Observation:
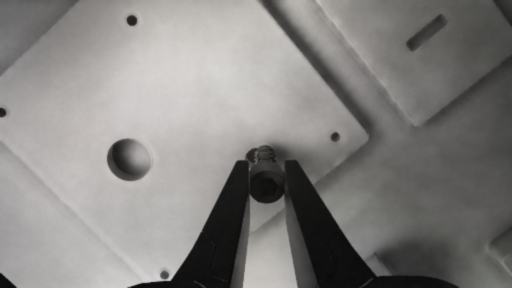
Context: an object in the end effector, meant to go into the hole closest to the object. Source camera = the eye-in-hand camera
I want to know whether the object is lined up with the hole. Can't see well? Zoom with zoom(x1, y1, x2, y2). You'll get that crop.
zoom(200, 90, 300, 190)
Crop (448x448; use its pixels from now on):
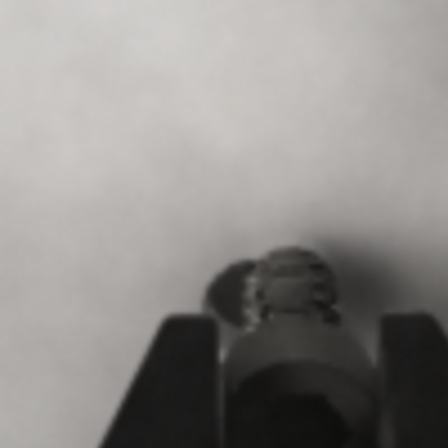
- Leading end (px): [288, 288]
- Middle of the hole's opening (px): [254, 310]
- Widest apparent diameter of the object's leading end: 94 px
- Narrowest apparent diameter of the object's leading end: 86 px
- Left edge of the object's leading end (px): [241, 291]
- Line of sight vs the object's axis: 23.0 degrees
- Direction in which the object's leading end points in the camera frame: [-0.02, -0.37, 0.93]
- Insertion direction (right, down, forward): [-0.01, -0.25, 0.97]
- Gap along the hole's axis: 0.0020 m
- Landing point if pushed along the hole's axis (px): [288, 282]
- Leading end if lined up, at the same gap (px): [254, 317]
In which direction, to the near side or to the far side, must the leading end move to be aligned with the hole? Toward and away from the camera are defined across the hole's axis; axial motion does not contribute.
Far side
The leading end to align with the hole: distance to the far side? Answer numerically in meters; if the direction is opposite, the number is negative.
0.0023
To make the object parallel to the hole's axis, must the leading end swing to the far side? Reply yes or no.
Yes
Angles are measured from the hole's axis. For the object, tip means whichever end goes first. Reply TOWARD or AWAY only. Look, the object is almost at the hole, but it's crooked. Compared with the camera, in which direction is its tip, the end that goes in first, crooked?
TOWARD
